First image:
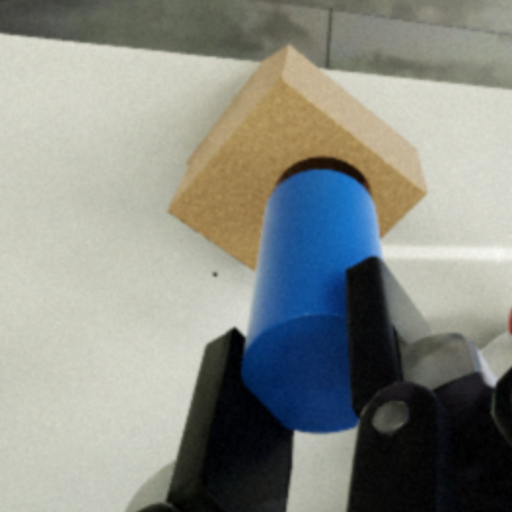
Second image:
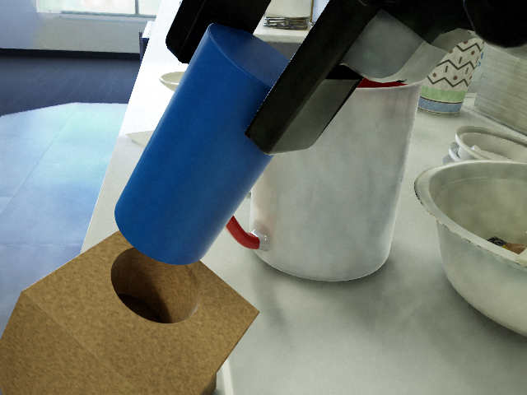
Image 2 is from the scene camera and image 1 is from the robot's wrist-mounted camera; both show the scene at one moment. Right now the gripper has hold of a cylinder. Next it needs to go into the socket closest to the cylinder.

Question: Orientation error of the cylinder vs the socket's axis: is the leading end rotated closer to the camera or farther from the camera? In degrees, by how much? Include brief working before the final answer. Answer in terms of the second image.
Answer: If it were straight, the cylinder would be seen about 50° from end-on
It's seen about 51° from end-on
Its rear end leans 51 - 50 = 1° farther from the camera, so its leading end points closer to the camera
So: 1° closer
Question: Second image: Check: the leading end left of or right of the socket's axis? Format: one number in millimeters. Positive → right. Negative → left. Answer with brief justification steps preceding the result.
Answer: Leading end at x=163, y=226, socket at x=157, y=282
Gap along the axis ≈ 25.1 mm
Pushed straight in, it lands at x=131, y=277
Its miss has a component of 24.5 px left
Scale that way ≈ 3.08 px/mm
Offset = 24.5 / 3.08 = 8.0 mm
So: -8.0
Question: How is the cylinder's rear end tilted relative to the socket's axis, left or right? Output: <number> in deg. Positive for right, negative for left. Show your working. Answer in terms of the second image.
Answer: Leading end at x=163, y=226
50 mm back along its center line: x=248, y=89
If it were straight, that would be at x=247, y=90
The difference has a component of 0.1 px left
At about 4.14 px/mm, that's 0.1 / 4.14 = 0.0 mm
Its rear end leans asin(0.0 / 50) = 0° that way
So: 0
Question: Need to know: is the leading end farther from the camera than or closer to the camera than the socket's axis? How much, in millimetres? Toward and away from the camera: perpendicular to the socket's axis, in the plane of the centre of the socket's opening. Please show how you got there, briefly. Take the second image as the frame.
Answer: The second image: leading end at x=163, y=226, socket at x=157, y=282
The first image: leading end at x=320, y=219, socket at x=322, y=203
Let g be the gap along the axis, d the offset away from the second image's camera, and s the offset to the right in the second image
s ≈ -8.0 mm
In the second image it looks 14.5 mm out along the axis: 0.7 g + 0.72 d + 0.02 s = 14.5
In the first image it looks -0.3 mm across the axis (right is positive): 0.91 d - 0.42 s = -0.3
Solving: g = 25.1 mm, d = -4.0 mm
So: 4.0 mm closer
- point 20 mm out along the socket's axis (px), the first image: x=320, y=238
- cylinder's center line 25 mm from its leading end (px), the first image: x=320, y=274
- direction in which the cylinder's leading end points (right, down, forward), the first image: [-0.02, -0.43, 0.90]
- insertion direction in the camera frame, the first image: [-0.01, -0.42, 0.91]
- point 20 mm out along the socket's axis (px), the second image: x=183, y=244
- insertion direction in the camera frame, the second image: [-0.51, 0.69, 0.51]
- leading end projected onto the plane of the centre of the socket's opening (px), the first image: x=322, y=177
